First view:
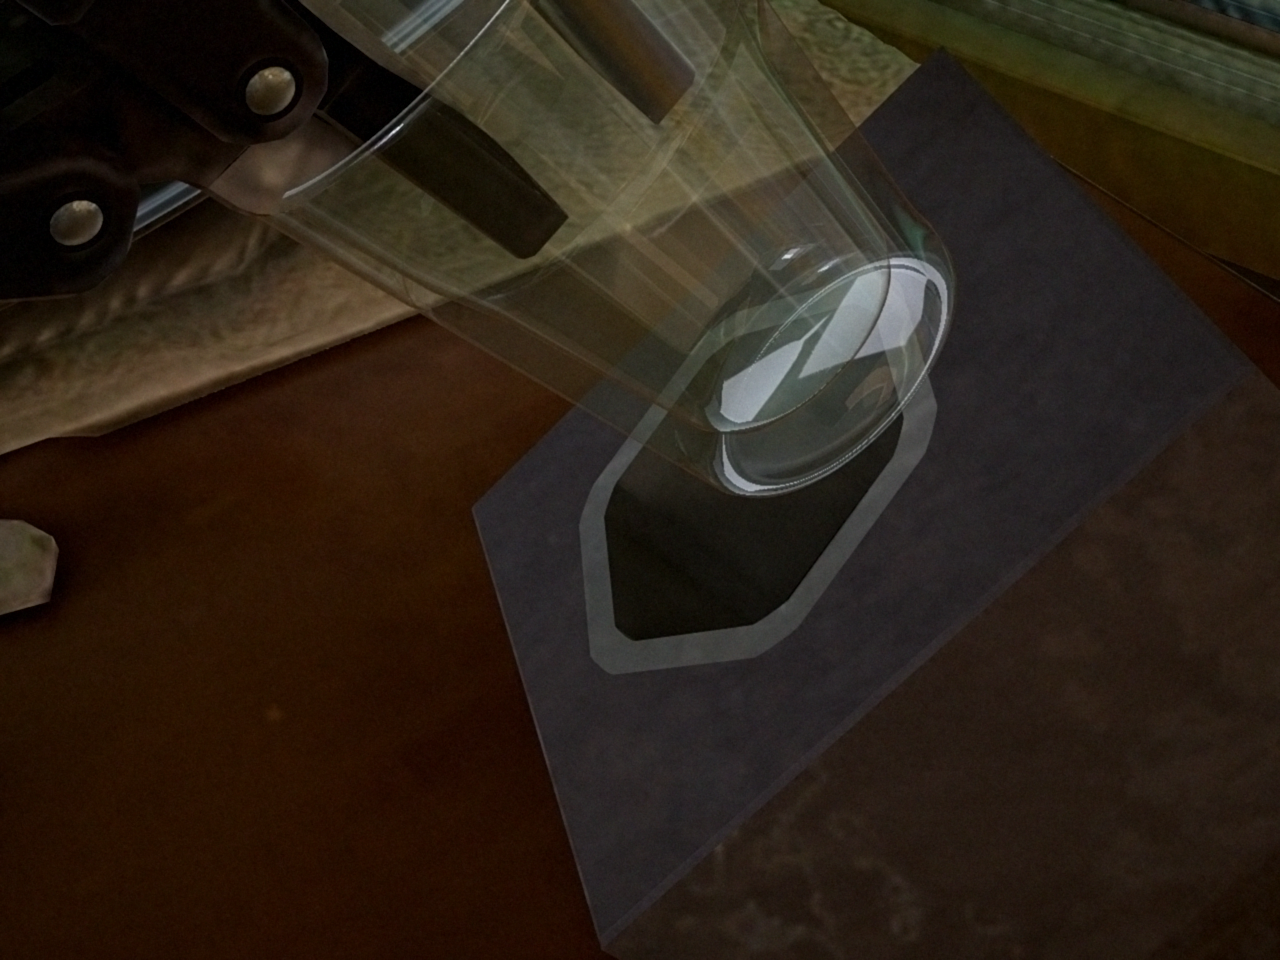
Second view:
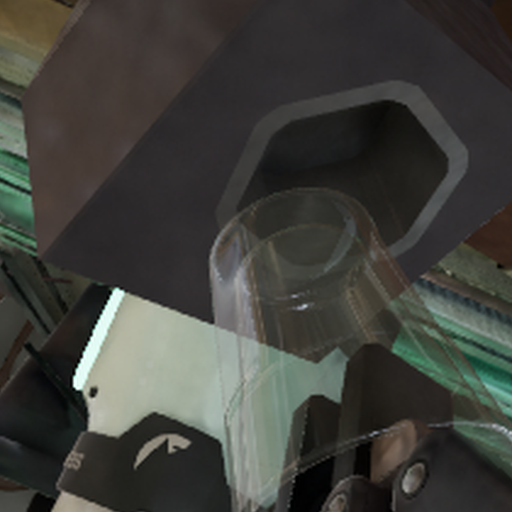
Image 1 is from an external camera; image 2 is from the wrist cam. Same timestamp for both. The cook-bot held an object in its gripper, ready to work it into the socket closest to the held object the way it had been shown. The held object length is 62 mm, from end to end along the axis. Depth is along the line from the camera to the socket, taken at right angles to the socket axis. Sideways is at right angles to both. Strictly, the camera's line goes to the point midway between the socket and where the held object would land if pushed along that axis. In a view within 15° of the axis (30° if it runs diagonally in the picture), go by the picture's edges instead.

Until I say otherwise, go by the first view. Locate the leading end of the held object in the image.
(832, 369)
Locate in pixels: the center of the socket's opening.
(743, 470)
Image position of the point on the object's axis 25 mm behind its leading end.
(679, 227)
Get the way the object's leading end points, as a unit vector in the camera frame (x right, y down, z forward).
[0.68, 0.56, 0.47]
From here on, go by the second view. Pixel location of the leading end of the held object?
(289, 244)
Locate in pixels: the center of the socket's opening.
(344, 190)
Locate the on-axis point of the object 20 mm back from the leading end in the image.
(315, 317)
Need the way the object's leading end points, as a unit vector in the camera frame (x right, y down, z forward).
[-0.29, -0.82, 0.50]
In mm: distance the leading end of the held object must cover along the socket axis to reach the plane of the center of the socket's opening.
3.5 mm
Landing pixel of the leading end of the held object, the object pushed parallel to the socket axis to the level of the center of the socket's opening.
(285, 233)
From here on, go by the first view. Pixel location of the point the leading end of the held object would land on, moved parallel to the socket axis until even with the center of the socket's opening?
(852, 387)
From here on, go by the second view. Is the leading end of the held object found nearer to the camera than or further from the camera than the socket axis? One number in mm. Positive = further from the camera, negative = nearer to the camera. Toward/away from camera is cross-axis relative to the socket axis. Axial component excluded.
6.1
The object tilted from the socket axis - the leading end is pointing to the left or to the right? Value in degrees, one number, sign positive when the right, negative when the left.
-1
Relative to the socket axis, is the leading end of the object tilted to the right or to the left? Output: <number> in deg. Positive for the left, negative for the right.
1
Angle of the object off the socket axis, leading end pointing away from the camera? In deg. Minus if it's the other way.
-4
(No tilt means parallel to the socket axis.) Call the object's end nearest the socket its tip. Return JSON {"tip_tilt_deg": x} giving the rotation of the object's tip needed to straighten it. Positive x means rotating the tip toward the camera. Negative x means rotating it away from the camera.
{"tip_tilt_deg": -4}
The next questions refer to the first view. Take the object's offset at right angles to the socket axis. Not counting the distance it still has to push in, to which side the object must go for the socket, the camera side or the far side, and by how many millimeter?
To the far side, 5.9 mm.
